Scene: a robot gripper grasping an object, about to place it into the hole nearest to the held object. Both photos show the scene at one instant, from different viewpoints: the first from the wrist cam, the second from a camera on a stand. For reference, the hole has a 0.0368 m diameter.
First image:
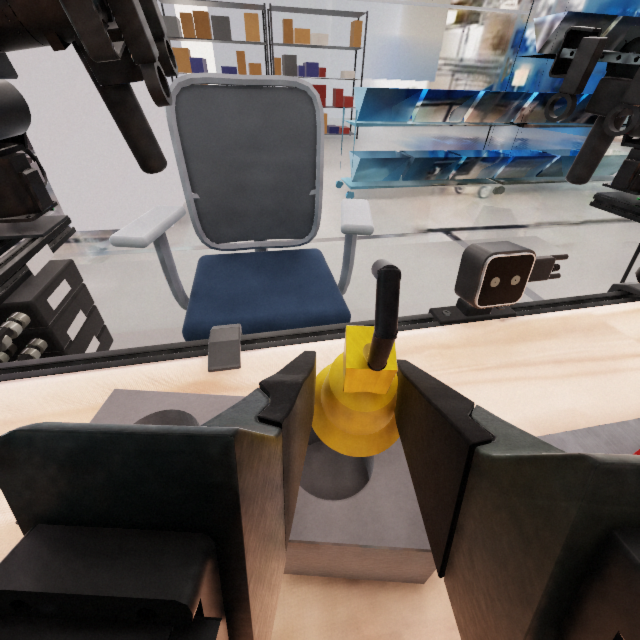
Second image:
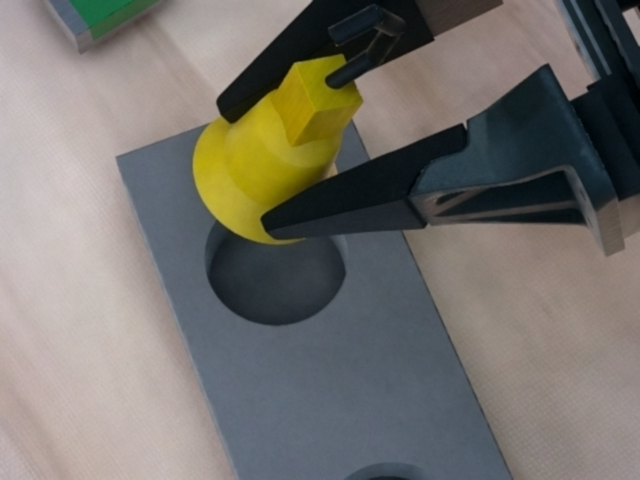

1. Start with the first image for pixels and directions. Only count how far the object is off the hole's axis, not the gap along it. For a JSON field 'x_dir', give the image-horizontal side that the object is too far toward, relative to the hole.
right
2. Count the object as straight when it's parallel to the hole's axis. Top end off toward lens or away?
toward
